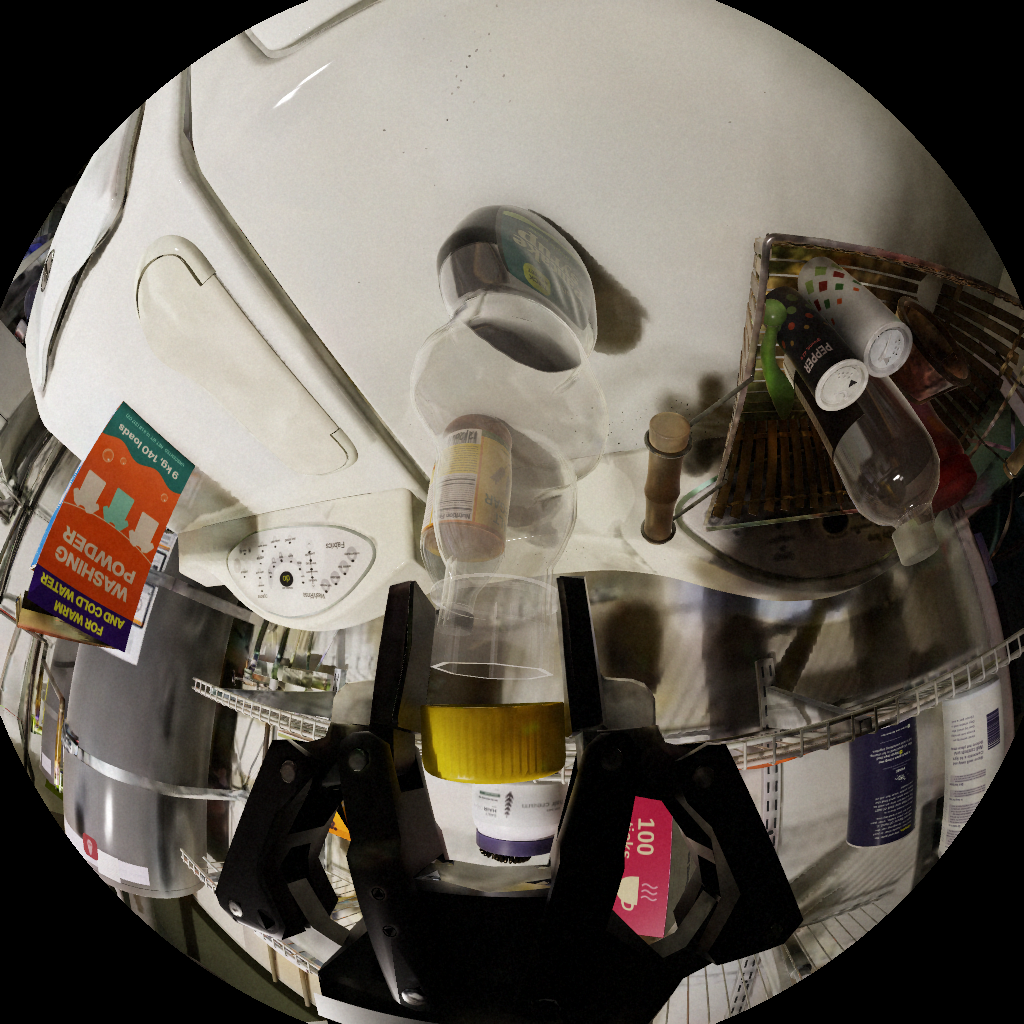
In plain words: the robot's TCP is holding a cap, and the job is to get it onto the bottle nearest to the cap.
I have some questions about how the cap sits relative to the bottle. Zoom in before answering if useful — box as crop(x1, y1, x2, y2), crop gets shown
crop(370, 600, 600, 830)
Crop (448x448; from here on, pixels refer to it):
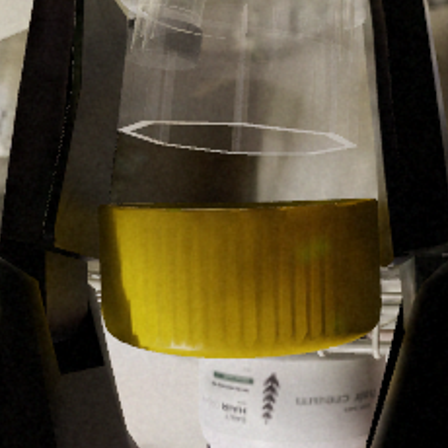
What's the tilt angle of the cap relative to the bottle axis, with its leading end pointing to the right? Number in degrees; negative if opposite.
-5
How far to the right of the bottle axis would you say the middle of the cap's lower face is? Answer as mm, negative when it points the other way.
0.5
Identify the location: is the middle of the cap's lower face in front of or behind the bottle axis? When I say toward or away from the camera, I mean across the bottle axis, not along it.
behind
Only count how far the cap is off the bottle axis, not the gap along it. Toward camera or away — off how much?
4.8 mm away from the camera.
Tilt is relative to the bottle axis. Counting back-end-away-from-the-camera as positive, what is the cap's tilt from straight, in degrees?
3 degrees
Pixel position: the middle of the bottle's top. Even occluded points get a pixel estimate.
(237, 141)
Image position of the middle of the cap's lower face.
(237, 205)
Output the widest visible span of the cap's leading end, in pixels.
278
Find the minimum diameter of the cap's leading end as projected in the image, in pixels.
9
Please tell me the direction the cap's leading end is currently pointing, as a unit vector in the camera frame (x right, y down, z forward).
[-0.04, -0.88, 0.46]
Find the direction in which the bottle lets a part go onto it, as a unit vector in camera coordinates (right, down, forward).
[0.05, -0.85, 0.52]
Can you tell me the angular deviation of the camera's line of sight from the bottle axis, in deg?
83
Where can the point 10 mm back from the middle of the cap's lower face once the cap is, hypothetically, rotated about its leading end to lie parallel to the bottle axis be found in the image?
(233, 281)
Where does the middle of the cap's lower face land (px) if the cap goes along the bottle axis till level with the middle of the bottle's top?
(241, 146)
